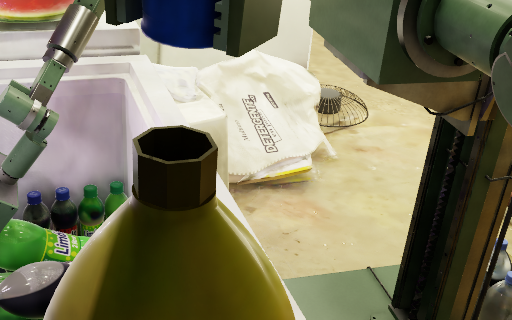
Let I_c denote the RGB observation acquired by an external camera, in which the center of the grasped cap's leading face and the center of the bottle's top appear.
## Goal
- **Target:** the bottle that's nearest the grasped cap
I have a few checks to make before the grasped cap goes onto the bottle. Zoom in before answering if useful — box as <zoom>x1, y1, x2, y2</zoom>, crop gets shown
<zoom>70, 0, 340, 270</zoom>
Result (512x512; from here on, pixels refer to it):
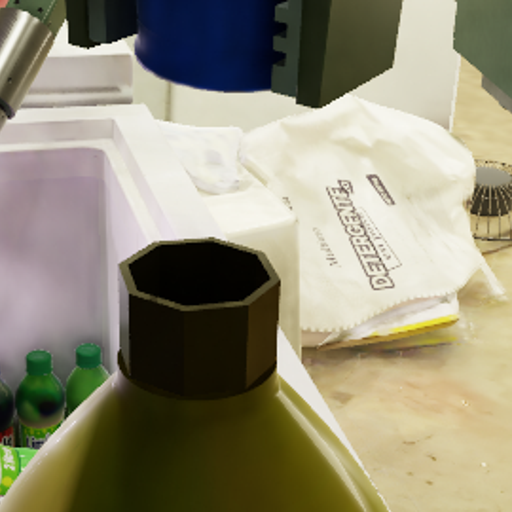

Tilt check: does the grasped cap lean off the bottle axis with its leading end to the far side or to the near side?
Far side

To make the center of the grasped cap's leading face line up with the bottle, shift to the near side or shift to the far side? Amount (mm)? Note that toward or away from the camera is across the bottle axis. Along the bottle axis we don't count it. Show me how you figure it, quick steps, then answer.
Leading end at [239, 49], bottle at [200, 272]
Gap along the axis ≈ 31.8 mm
Pushed straight on, it lands at [233, 238]
Its miss has a component of 34.9 px to the far side
Scale that way ≈ 2.79 px/mm
Offset = 34.9 / 2.79 = 12.5 mm
So: Near side, 12.5 mm

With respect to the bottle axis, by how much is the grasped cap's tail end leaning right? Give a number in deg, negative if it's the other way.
-3

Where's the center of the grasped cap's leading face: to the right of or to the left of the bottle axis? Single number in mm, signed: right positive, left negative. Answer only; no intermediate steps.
5.2

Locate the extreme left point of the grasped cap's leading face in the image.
[134, 49]

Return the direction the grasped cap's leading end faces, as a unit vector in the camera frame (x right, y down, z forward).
[-0.04, 0.82, 0.57]

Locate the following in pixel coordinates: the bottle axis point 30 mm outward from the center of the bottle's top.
[203, 85]

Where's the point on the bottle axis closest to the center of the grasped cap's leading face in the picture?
[203, 73]
